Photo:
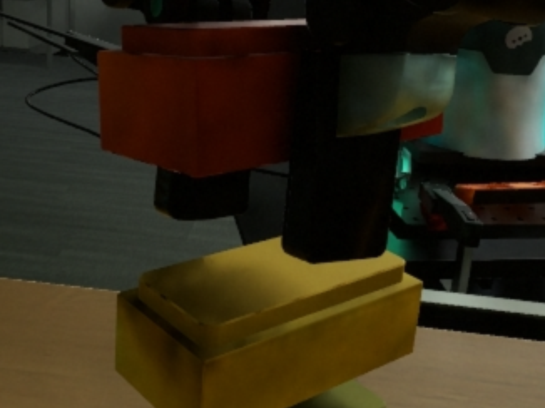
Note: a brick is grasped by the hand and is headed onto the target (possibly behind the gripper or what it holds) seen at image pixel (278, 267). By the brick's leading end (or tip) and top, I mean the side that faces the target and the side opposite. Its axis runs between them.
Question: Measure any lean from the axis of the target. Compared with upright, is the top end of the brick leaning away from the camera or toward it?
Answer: away
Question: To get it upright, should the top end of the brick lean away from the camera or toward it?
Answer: toward
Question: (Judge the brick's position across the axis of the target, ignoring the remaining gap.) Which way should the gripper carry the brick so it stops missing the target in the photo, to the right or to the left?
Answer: It should carry it to the right.
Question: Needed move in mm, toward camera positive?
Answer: -8.3 mm
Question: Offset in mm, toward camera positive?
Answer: 8.3 mm
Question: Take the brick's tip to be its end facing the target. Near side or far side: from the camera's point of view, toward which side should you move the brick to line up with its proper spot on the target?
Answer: Far side
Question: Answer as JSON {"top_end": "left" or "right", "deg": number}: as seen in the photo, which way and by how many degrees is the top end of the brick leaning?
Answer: {"top_end": "left", "deg": 5}
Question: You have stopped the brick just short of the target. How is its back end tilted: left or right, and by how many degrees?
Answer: Left, 5°
